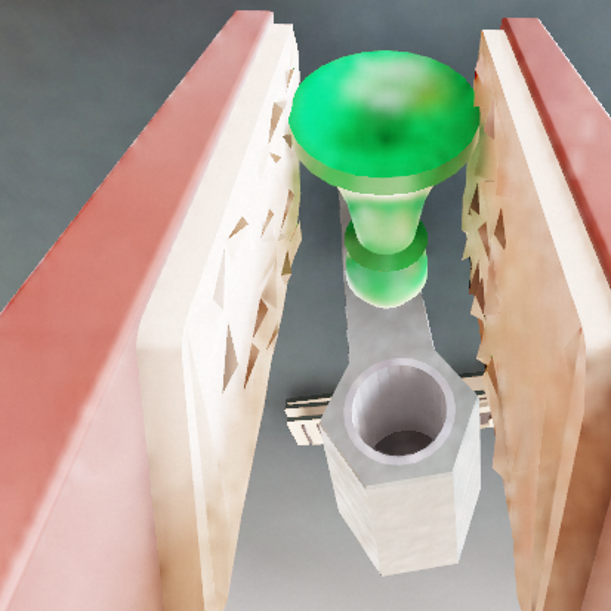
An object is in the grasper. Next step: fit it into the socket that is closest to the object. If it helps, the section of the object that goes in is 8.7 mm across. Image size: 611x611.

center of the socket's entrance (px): (399, 408)
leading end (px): (386, 289)
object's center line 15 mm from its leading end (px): (385, 195)
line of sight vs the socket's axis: 31°
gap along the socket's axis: 23 mm
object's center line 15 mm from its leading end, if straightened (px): (374, 188)
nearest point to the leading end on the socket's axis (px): (385, 289)
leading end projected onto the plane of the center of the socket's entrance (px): (400, 408)
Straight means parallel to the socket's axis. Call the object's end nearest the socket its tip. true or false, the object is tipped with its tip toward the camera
false
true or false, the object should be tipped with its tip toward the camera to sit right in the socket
true
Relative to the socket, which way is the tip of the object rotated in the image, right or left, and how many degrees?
Left, 4 degrees
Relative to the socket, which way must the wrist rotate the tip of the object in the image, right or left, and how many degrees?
Right, 4 degrees
